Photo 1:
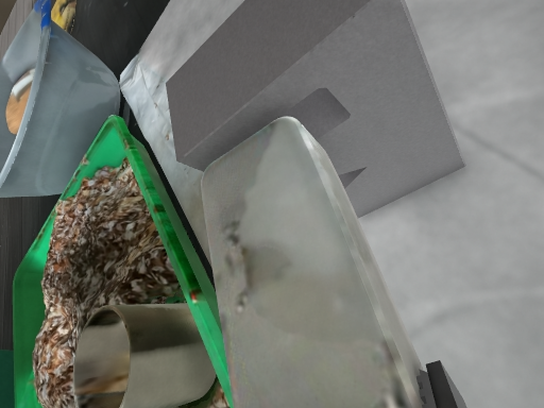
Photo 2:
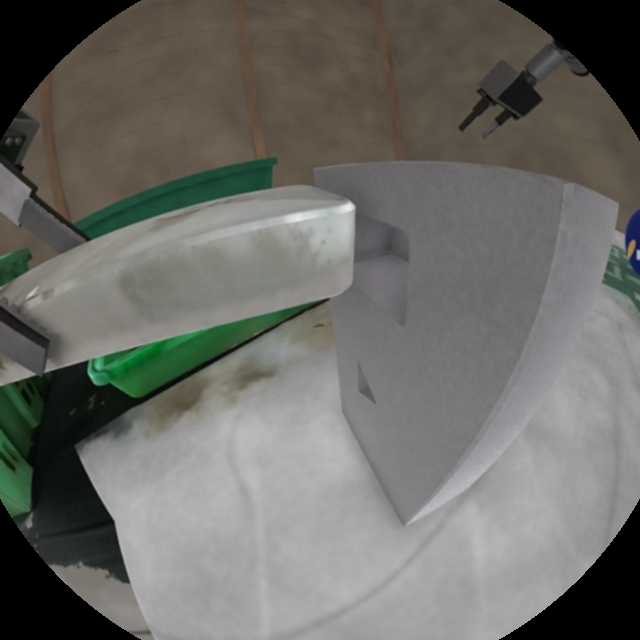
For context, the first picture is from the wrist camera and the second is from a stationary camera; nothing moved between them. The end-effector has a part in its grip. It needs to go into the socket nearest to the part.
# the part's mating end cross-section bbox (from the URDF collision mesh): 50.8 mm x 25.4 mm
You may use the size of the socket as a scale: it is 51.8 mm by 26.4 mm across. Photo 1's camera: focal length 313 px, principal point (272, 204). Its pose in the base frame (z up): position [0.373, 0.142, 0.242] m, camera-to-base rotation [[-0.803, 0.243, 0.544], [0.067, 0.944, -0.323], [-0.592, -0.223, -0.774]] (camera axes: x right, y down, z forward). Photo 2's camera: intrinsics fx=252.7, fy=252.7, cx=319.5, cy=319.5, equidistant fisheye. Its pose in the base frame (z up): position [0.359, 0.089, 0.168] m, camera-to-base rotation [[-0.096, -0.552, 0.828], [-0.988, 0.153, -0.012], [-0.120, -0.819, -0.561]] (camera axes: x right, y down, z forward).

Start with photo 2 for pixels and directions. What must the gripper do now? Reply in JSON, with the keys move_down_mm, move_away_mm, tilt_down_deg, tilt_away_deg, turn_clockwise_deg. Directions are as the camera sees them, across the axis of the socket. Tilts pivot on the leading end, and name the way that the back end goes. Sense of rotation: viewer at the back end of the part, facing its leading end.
{"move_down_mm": 10.7, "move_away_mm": -9.1, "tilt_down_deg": 3, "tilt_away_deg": 3, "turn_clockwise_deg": -6}
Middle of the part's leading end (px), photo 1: (258, 154)
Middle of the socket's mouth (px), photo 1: (287, 137)
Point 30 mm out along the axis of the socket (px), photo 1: (308, 196)
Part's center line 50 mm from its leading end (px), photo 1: (289, 263)
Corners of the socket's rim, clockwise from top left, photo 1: (224, 158), (323, 84), (352, 116), (261, 176)
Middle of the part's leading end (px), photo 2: (330, 226)
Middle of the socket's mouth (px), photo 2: (359, 253)
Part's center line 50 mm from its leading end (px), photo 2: (182, 255)
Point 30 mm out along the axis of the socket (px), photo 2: (266, 275)
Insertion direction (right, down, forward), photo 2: [0.94, -0.28, 0.20]
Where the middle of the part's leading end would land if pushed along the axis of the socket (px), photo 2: (342, 224)
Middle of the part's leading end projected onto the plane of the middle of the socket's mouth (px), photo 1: (256, 146)
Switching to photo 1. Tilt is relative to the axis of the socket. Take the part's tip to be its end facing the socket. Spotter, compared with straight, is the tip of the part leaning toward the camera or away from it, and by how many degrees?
Away from the camera, 4.6°
